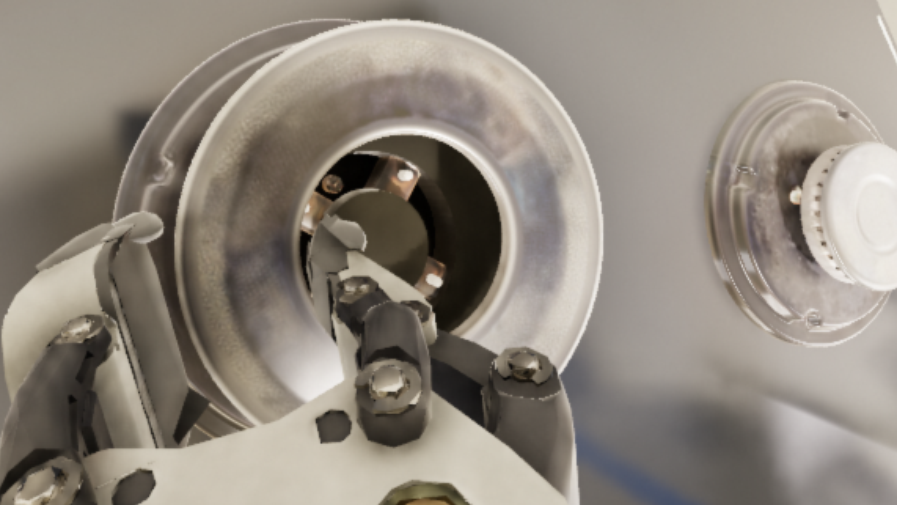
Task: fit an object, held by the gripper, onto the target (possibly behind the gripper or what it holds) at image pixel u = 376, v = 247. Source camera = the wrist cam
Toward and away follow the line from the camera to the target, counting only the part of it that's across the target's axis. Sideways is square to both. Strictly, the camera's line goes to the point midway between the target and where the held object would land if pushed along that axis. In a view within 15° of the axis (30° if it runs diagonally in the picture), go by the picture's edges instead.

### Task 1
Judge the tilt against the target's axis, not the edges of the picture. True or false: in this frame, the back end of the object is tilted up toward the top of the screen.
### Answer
False
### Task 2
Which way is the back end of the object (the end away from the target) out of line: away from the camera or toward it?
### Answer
Toward it
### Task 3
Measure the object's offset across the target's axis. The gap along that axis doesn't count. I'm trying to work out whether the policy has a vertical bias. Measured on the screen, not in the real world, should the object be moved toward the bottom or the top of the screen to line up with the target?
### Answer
Bottom
